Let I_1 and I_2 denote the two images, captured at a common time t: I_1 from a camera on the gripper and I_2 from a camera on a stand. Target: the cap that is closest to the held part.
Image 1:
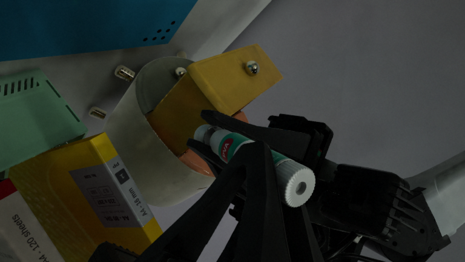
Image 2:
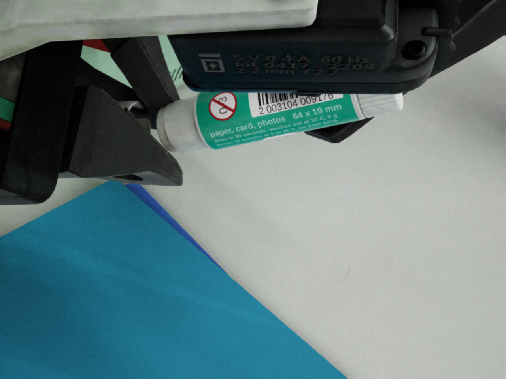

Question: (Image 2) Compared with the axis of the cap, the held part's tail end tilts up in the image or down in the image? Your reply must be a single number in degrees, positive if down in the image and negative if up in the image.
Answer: -11
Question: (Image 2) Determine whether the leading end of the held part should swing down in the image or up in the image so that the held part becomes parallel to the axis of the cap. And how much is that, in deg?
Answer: Up, 11°
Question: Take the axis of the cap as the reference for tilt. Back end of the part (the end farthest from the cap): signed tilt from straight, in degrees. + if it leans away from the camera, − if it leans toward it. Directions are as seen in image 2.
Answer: -6°
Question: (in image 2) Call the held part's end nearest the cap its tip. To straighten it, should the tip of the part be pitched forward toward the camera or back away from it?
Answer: The tip should be pitched forward toward the camera.
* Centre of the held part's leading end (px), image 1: (219, 140)
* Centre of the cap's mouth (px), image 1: (216, 139)
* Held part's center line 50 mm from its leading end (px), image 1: (265, 167)
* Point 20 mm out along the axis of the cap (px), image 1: (228, 141)
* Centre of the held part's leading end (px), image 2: (168, 130)
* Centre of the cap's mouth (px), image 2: (138, 130)
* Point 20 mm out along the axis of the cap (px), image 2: (194, 130)
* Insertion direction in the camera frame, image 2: [-0.96, -0.03, 0.26]
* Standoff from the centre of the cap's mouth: 10.0 mm
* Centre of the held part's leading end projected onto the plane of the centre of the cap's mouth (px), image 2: (140, 130)
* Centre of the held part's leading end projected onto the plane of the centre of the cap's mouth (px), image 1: (213, 139)
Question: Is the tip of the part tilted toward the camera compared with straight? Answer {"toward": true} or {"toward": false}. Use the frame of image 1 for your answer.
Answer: {"toward": true}
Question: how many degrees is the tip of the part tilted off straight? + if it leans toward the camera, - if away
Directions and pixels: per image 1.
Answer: +7°
